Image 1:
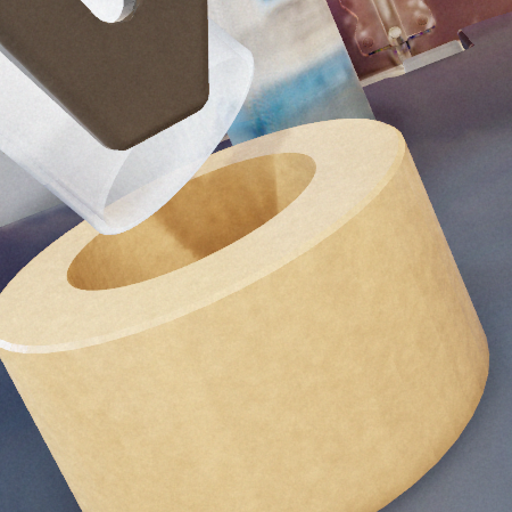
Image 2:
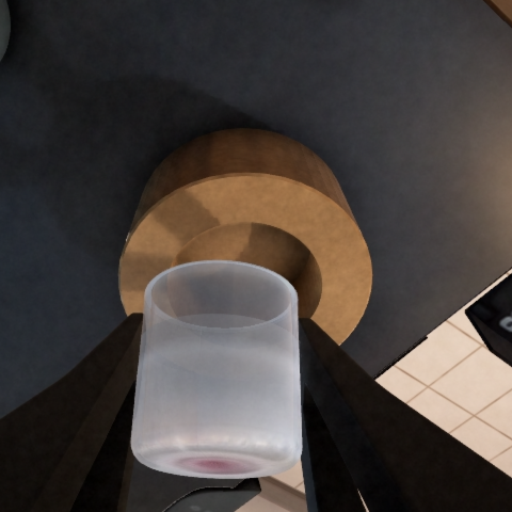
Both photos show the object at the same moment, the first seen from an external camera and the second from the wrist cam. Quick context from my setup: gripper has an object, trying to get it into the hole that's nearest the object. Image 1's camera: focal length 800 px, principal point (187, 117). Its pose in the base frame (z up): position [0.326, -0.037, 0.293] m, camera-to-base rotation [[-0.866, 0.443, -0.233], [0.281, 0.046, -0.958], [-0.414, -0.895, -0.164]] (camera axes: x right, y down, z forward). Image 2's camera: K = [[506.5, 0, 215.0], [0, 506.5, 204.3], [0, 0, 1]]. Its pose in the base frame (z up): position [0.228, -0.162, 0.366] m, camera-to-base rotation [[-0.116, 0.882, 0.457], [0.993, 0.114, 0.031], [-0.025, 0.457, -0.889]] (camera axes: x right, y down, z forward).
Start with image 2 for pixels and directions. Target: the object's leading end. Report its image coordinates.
(221, 298)

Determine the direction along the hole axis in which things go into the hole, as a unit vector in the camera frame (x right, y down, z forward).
[0.02, -0.46, 0.89]

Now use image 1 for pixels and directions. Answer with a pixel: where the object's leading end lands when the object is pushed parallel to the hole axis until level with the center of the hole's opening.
(199, 196)

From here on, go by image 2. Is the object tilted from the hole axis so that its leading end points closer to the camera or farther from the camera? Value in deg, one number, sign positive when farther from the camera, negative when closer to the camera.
-25

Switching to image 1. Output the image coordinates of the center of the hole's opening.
(189, 215)

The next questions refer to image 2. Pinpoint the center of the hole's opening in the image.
(244, 289)

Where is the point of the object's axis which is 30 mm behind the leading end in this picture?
(216, 436)

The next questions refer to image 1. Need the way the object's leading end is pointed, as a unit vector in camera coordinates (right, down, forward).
[0.73, 0.62, 0.28]

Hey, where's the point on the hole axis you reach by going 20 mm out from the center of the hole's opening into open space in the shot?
(131, 91)

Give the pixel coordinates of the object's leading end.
(173, 140)

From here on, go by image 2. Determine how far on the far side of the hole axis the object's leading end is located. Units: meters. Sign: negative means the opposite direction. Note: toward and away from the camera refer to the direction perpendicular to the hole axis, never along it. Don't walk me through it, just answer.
-0.0047

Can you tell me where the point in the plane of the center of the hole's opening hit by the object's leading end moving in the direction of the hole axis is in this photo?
(221, 274)

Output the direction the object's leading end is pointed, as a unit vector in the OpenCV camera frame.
[0.03, -0.79, 0.61]

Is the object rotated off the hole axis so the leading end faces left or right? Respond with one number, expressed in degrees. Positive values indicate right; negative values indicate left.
1

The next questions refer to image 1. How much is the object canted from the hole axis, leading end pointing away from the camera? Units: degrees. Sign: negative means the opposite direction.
8

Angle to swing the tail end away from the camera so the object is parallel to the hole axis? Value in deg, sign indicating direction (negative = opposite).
8
